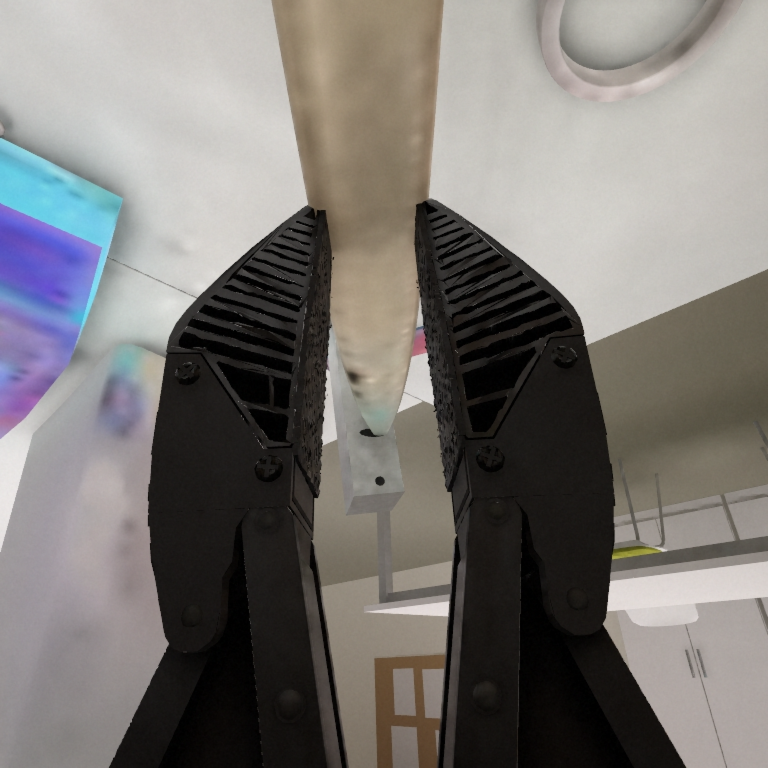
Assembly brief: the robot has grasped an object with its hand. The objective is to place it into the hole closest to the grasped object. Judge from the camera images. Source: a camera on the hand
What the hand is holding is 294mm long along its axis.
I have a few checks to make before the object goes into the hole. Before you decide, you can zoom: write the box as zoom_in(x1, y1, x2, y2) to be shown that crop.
zoom_in(340, 360, 440, 460)
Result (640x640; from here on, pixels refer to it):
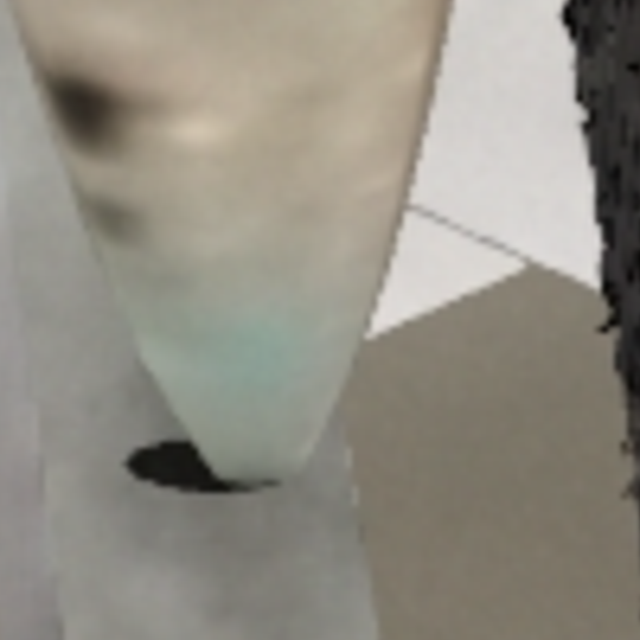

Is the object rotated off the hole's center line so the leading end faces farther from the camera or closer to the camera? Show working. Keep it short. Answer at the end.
Leading end at (259, 475)
50 mm back along its center line: (244, 157)
If it were straight, that would be at (390, 162)
The difference has a component of 43.6 px closer to the camera
At about 13.96 px/mm, that's 43.6 / 13.96 = 3.1 mm
Its rear end leans asin(3.1 / 50) = 4° that way, so its leading end points farther from the camera
=> farther

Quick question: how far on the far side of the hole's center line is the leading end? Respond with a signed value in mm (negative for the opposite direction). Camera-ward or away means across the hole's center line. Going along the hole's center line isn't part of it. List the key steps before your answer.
Leading end at (259, 475), hole at (210, 465)
Gap along the axis ≈ 2.4 mm
Pushed straight in, it lands at (254, 487)
Its miss has a component of 4.3 px closer to the camera
Scale that way ≈ 12.06 px/mm
Offset = 4.3 / 12.06 = 0.4 mm
=> -0.4

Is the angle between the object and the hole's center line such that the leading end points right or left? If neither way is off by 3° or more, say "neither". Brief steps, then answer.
Leading end at (259, 475)
50 mm back along its center line: (244, 157)
If it were straight, that would be at (390, 162)
The difference has a component of 137.5 px left
At about 16.15 px/mm, that's 137.5 / 16.15 = 8.5 mm
Its rear end leans asin(8.5 / 50) = 10° that way, so its leading end points right
=> right
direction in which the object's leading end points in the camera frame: [0.01, 0.48, 0.88]
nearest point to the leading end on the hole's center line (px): (215, 452)
